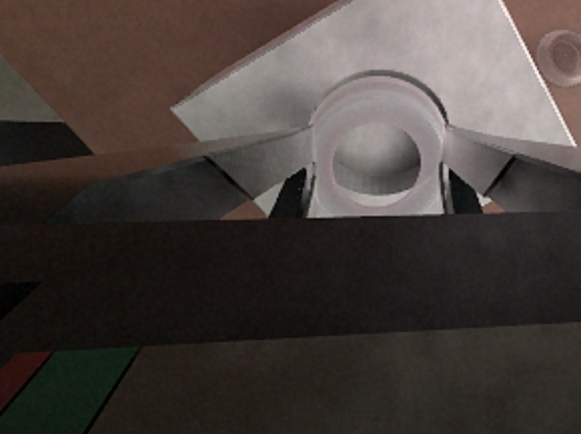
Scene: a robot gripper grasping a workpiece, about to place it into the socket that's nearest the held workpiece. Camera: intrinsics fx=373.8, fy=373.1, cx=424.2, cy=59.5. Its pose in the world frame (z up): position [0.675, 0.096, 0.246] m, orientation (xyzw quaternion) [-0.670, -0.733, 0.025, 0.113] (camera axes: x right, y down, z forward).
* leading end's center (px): (378, 145)
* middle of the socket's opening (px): (380, 136)
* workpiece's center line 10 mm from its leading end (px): (377, 155)
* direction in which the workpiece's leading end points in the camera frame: [-0.10, -0.08, 0.99]
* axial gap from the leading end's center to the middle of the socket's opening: 6.0 mm
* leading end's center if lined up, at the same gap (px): (379, 145)
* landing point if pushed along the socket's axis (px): (379, 136)
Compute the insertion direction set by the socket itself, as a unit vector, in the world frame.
[-0.47, 0.00, -0.88]
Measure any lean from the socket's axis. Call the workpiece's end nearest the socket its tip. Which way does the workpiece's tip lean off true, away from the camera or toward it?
Away
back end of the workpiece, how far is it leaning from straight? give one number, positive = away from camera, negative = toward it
-13°
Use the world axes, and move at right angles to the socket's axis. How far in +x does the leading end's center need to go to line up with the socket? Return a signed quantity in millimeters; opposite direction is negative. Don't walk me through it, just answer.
0.0
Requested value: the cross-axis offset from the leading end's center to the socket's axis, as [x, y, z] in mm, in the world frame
[0.0, 0.3, 0.0]
